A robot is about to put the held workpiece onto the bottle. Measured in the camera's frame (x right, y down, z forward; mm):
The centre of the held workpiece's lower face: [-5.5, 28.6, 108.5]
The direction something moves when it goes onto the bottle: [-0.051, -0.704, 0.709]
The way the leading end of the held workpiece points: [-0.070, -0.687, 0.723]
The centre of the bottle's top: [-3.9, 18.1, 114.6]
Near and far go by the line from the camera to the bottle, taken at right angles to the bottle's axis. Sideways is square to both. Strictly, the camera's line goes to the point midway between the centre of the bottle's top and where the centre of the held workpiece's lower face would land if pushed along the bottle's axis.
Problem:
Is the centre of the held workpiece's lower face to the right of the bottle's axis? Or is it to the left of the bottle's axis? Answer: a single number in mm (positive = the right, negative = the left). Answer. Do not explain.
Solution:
-2
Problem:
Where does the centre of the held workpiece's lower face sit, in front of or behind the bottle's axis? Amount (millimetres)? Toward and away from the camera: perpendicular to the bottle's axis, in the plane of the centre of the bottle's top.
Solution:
Behind, 3 mm
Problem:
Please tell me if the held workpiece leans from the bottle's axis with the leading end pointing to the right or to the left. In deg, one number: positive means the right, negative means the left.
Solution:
-1.1
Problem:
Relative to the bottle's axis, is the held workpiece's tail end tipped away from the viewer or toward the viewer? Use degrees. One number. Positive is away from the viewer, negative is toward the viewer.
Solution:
-1.3
